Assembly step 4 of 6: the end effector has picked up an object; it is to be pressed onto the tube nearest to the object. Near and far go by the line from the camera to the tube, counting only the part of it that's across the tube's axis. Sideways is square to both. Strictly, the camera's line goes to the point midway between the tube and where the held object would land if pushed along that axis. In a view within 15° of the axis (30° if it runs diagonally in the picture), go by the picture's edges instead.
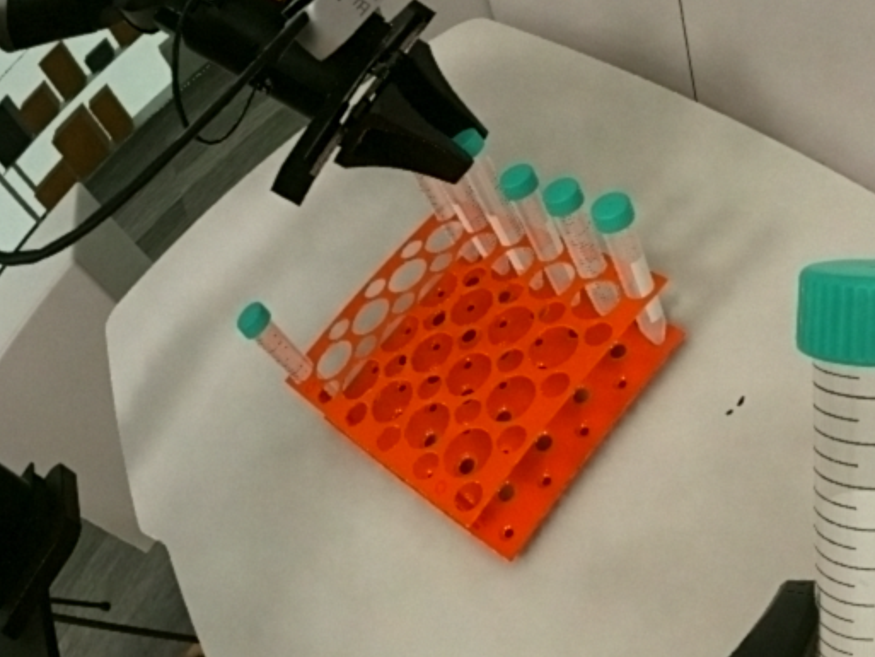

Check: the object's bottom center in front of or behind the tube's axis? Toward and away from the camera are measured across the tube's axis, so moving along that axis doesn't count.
behind
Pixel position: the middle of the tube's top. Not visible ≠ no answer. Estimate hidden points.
(476,164)
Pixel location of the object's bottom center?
(469,152)
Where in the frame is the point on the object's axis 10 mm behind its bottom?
(460,140)
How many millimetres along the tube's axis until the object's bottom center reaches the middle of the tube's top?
8 mm
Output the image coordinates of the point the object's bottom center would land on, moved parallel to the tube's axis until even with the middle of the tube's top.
(473,162)
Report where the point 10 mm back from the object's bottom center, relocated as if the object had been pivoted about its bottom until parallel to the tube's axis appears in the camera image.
(463,139)
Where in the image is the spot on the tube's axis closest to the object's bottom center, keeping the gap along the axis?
(472,154)
